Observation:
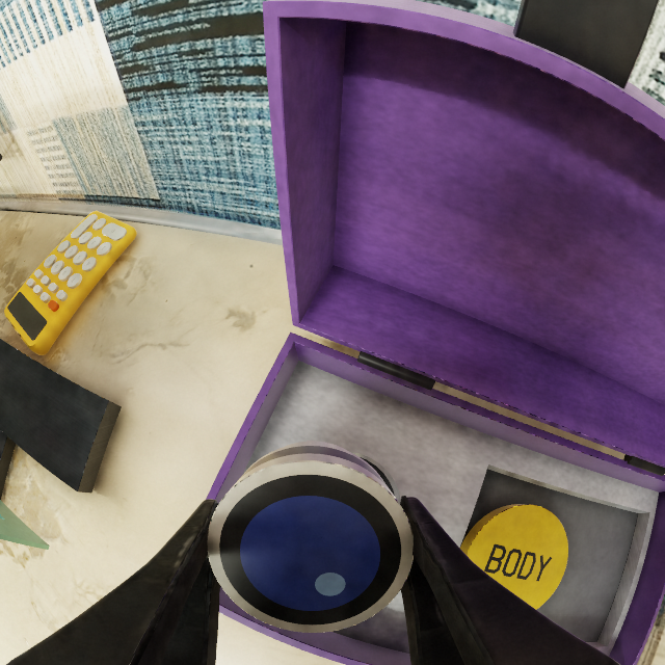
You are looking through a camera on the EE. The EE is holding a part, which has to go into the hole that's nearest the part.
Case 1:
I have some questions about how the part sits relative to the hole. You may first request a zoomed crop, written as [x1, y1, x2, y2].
[210, 320, 540, 650]
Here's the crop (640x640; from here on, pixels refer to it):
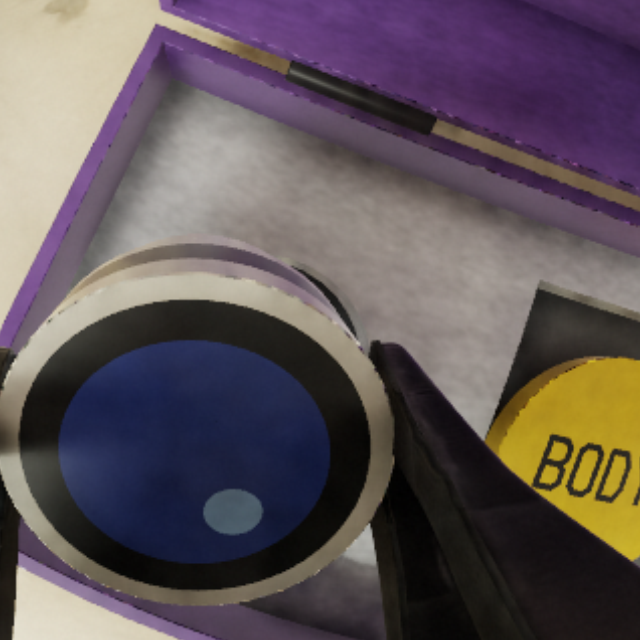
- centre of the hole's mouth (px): (254, 367)
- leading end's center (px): (199, 352)
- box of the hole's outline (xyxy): [136, 254, 370, 477]
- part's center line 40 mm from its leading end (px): (194, 442)
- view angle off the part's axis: 19°
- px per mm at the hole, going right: 4.1
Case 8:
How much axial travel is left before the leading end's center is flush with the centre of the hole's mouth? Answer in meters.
Can't tell exactly when looking along the axis: about 0.023 to 0.040 m. A look from the side would settle it.
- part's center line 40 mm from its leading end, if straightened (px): (183, 365)
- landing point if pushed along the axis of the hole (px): (206, 346)
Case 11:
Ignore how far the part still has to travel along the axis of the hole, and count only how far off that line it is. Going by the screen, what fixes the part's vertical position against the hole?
Bring it lower
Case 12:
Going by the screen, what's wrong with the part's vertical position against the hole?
It's high
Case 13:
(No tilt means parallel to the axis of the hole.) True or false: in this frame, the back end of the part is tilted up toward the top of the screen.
False
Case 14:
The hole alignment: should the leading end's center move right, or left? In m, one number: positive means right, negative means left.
0.012
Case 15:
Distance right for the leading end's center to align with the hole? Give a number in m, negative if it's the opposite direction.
0.012
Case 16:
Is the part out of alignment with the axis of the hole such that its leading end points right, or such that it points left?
left
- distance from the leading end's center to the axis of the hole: 0.013 m
